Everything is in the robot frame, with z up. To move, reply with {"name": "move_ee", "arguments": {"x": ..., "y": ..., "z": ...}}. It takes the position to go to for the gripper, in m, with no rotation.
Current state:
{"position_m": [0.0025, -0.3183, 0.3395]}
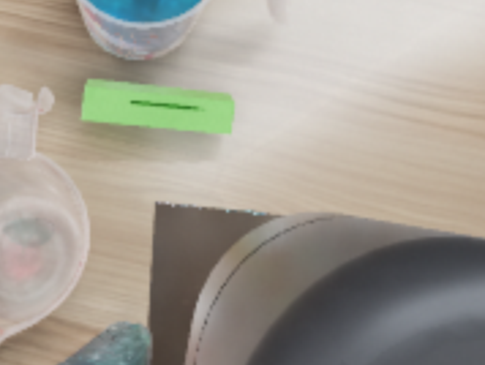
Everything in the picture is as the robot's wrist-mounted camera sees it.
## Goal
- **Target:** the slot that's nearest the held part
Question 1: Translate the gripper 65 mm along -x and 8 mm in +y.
{"name": "move_ee", "arguments": {"x": -0.0625, "y": -0.3103, "z": 0.3395}}
